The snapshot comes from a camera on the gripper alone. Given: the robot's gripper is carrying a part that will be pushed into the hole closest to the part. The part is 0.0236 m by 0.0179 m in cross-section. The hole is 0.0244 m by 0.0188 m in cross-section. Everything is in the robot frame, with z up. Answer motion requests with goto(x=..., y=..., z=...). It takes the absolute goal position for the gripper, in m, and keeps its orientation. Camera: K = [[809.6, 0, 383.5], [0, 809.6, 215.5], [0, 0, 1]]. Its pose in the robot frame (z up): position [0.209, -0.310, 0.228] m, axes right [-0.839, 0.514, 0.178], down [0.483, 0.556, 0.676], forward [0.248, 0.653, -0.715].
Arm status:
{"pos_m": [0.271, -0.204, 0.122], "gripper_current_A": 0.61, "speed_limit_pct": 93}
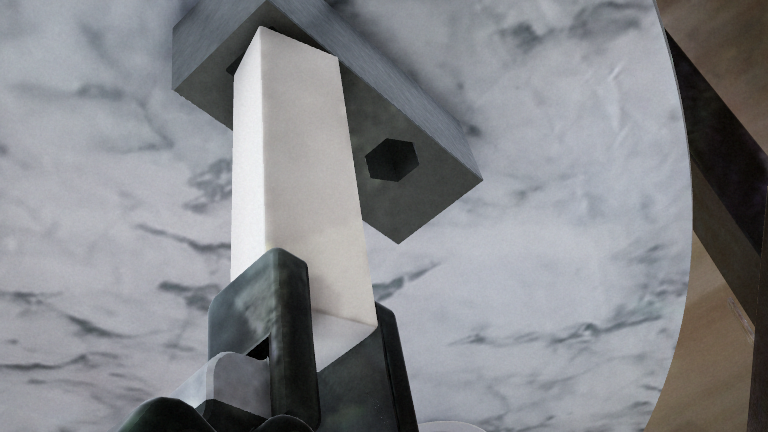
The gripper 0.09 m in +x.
goto(x=0.361, y=-0.204, z=0.122)
